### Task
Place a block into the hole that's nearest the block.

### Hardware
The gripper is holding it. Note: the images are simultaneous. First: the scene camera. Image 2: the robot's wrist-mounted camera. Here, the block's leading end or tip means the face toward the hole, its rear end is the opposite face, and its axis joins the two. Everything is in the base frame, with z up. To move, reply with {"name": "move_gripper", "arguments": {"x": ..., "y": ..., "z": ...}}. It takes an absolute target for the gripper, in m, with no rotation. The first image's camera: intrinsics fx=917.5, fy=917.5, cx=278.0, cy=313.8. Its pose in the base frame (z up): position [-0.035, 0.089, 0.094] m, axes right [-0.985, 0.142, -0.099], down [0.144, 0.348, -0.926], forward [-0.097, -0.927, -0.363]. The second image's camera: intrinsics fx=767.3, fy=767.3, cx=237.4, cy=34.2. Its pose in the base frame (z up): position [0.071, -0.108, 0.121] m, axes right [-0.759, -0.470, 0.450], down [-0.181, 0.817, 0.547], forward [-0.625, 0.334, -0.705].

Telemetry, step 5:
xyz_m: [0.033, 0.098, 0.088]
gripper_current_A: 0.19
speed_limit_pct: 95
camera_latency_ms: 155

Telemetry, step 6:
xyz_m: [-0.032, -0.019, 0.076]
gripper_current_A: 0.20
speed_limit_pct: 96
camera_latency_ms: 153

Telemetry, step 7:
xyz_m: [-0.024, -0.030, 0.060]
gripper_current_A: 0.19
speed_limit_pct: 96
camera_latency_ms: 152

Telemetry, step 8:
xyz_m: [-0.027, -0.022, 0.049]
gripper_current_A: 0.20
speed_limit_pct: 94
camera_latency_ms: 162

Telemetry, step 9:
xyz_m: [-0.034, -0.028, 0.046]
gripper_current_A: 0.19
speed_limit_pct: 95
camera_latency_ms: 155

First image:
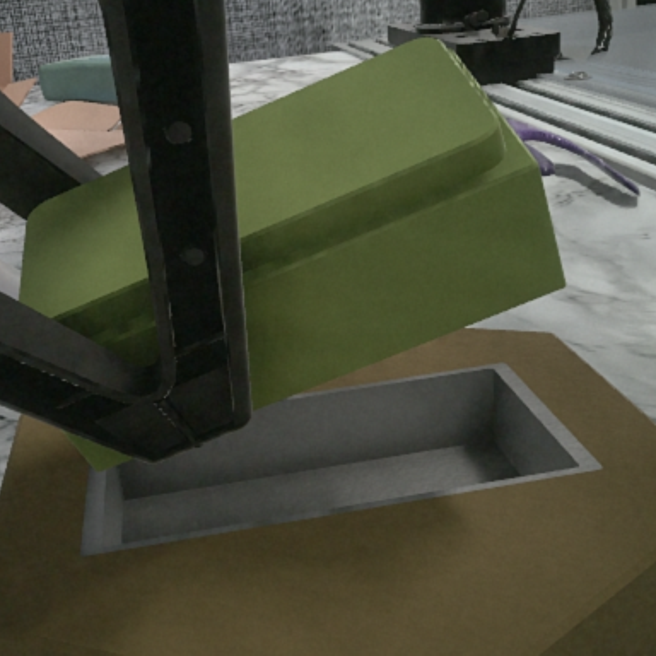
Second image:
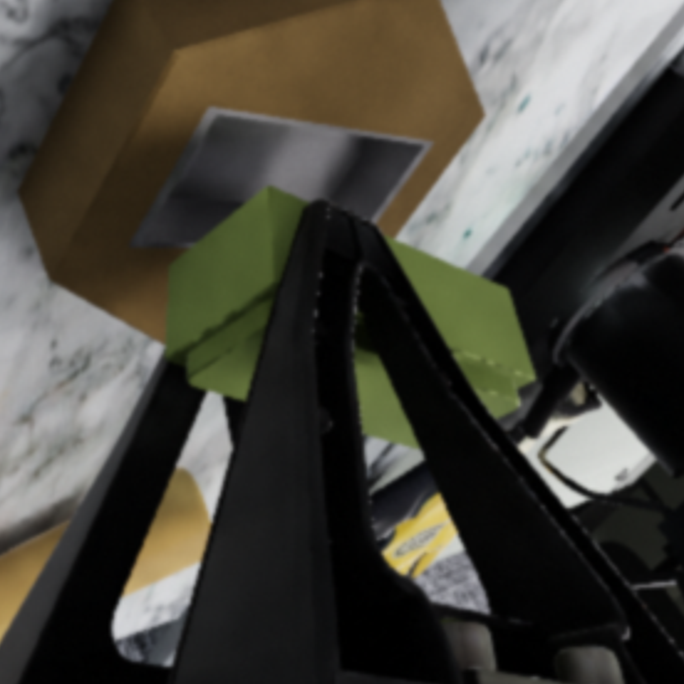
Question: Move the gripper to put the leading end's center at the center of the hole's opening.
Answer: {"name": "move_gripper", "arguments": {"x": -0.035, "y": -0.030, "z": 0.023}}
